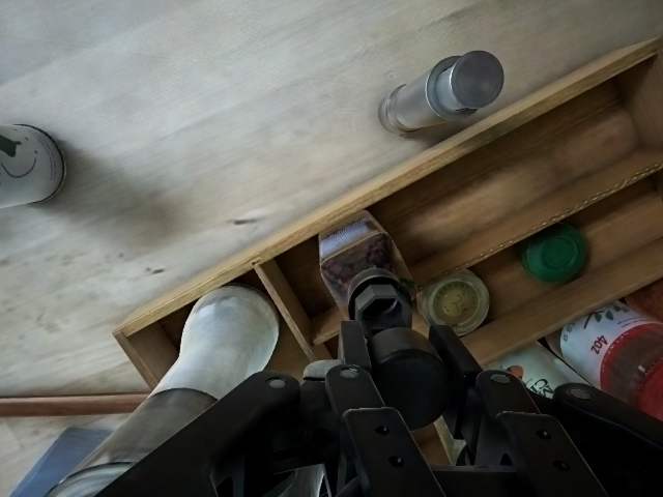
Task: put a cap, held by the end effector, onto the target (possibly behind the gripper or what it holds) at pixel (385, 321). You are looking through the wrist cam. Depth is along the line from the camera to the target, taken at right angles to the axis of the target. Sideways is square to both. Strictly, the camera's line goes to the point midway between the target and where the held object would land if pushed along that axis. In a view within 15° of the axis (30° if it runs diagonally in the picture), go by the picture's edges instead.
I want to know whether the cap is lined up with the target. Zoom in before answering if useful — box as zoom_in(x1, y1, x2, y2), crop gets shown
zoom_in(320, 260, 480, 420)
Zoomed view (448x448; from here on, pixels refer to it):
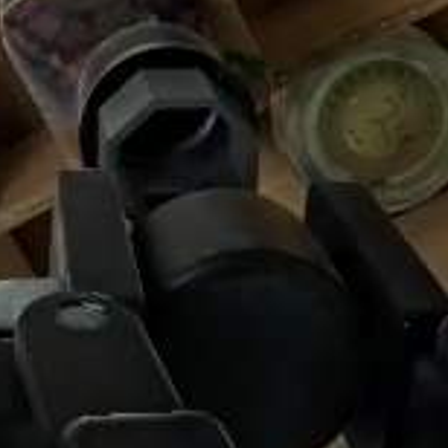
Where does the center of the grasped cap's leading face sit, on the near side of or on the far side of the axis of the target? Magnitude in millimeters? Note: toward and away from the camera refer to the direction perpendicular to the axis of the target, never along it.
Far side, 6.7 mm
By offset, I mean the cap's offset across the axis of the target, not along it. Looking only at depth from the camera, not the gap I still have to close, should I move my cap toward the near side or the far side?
Toward the near side.
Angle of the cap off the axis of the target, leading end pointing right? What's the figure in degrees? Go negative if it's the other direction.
0
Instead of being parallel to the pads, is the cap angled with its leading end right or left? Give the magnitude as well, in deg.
0°
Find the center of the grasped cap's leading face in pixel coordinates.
(217, 292)
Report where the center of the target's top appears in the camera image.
(182, 170)
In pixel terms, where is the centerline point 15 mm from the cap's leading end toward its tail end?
(242, 355)
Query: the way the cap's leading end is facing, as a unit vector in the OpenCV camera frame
[-0.04, -0.22, 0.97]
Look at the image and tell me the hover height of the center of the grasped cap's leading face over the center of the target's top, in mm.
22.7 mm
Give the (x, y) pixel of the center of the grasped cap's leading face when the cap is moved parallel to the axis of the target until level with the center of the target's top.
(188, 217)
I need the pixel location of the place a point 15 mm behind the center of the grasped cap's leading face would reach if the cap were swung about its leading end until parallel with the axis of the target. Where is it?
(241, 354)
